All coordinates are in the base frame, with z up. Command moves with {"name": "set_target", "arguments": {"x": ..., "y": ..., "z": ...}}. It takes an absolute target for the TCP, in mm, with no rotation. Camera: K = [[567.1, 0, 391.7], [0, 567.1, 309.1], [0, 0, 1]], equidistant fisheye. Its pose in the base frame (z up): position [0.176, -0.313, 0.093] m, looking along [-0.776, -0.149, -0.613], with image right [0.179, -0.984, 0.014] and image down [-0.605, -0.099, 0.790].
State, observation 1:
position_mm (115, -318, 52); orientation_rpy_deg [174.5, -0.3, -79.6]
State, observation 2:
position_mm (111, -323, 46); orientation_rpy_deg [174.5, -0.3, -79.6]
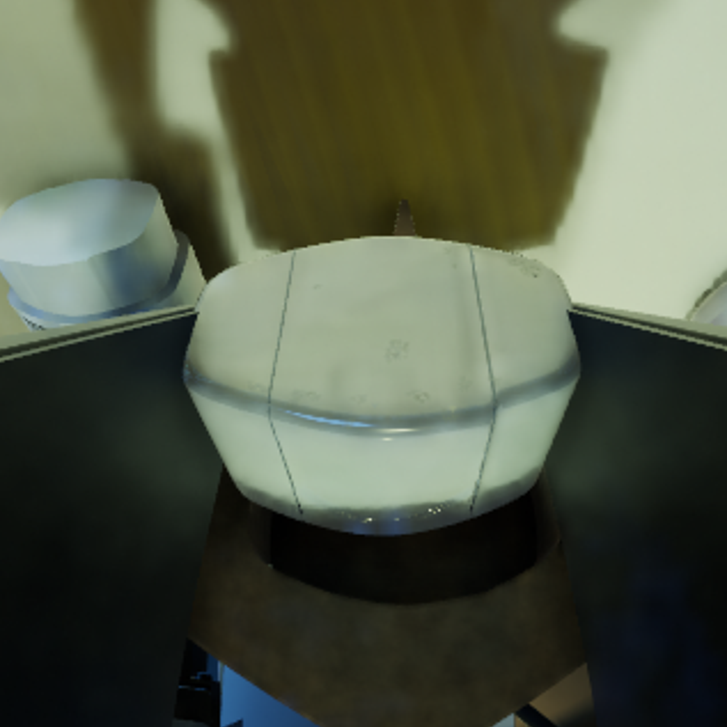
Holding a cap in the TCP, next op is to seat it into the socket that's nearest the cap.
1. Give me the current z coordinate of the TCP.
46

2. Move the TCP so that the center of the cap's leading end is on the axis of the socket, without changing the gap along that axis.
{"name": "set_target", "arguments": {"x": 112, "y": -326, "z": 54}}

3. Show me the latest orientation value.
[174.5, -0.3, -79.6]
